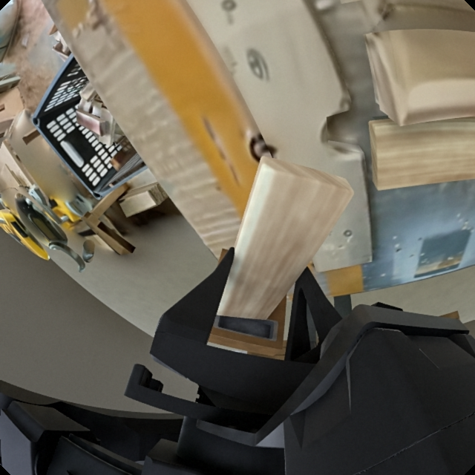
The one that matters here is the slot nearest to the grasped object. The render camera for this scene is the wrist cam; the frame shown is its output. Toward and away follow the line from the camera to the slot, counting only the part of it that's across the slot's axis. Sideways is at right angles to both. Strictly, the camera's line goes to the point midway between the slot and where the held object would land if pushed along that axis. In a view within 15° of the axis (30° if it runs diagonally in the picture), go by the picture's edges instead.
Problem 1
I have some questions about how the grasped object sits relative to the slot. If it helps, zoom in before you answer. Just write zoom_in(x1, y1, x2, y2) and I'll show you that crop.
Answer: zoom_in(130, 100, 400, 370)
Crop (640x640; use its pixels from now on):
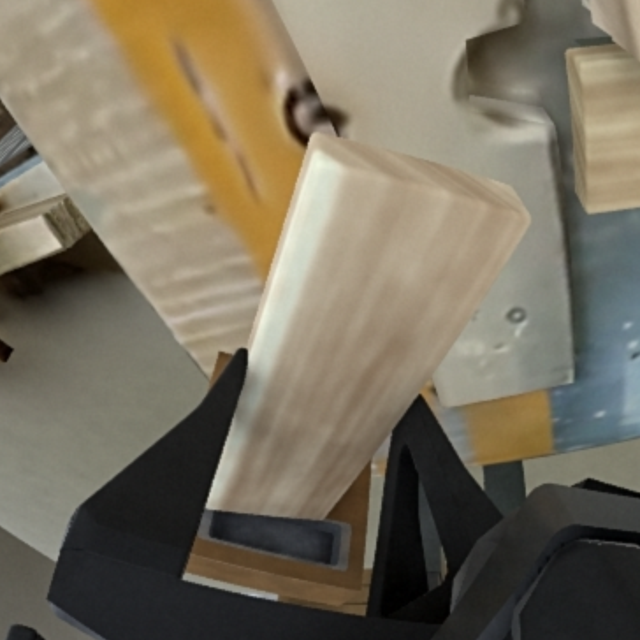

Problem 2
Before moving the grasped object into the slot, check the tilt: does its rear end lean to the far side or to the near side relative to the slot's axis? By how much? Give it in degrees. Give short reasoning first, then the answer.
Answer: If it were straight, the grasped object would be seen about 26° from end-on
It's seen about 28° from end-on
Its rear end leans 28 - 26 = 2° to the far side, so its leading end points to the near side
Answer: 2 degrees to the far side

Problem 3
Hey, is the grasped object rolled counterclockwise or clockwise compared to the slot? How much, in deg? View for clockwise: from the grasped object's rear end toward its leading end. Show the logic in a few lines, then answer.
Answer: Across its leading end, its midline runs from (204, 493) to (322, 506)
Matched to the slot, that would run from (206, 485) to (322, 514)
So it's rolled about 9° counterclockwise
Answer: 9 degrees counterclockwise

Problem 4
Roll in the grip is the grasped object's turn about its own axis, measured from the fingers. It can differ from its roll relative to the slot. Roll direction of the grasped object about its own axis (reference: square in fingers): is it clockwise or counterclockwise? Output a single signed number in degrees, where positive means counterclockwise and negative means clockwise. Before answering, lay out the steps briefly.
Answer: Across its leading end, its midline runs from (204, 493) to (322, 506)
Square in the fingers, that would run from (206, 485) to (322, 513)
So it's rolled about 8° counterclockwise
Answer: 8

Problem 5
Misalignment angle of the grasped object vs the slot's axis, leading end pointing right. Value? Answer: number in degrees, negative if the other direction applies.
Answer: 1

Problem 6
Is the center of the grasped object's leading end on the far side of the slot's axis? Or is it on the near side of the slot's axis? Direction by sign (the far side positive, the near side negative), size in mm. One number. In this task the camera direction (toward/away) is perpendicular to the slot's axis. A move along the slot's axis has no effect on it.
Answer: 7.9

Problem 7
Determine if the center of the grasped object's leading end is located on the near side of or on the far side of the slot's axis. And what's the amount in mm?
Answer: 7.9 mm to the far side

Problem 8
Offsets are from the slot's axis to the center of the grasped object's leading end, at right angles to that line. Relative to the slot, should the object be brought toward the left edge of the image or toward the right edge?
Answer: It should be brought toward the right edge.

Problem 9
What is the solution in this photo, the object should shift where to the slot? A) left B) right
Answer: B
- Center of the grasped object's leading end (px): (264, 500)
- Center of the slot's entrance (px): (277, 531)
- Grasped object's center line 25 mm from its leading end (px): (280, 472)
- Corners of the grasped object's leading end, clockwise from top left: (206, 478), (321, 490), (323, 521), (203, 509)
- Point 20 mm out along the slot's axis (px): (291, 513)
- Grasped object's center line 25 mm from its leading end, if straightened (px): (280, 474)
